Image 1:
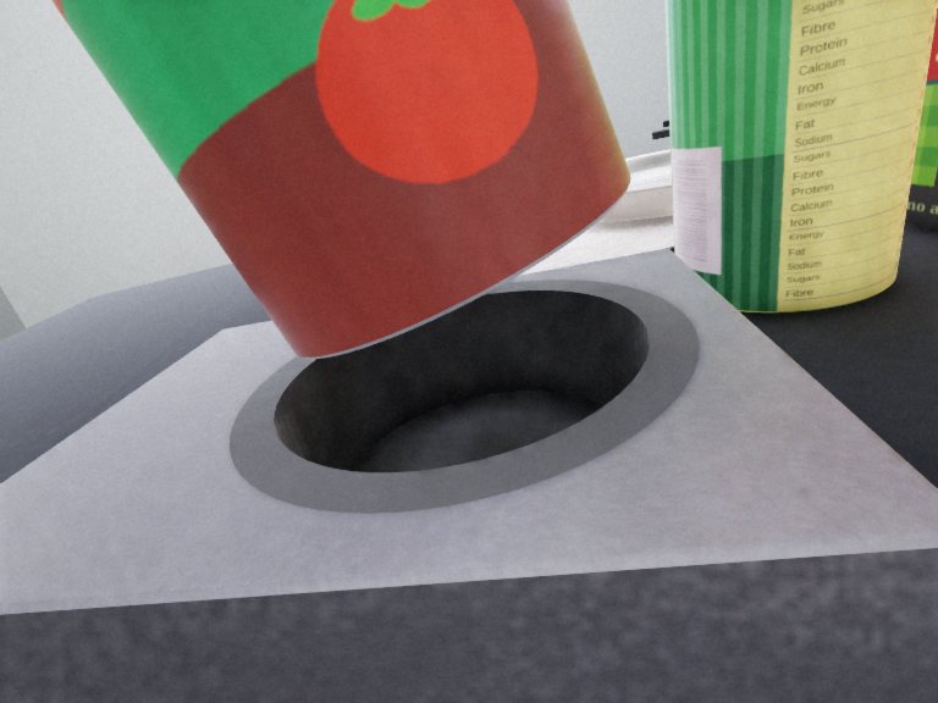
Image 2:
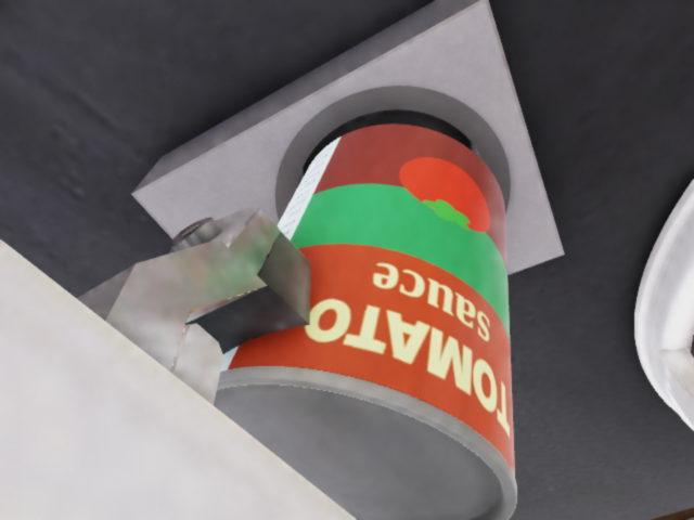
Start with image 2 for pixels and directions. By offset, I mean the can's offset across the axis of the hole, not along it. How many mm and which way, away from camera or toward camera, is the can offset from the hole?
4.9 mm toward the camera.

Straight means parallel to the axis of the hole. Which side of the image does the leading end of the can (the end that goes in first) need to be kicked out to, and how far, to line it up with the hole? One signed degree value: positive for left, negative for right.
14°

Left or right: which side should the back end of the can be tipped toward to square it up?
Right

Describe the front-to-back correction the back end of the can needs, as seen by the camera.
Leaning toward the camera

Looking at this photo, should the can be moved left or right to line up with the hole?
It should be moved left.

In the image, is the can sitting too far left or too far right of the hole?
Right

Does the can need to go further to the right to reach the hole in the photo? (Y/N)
N
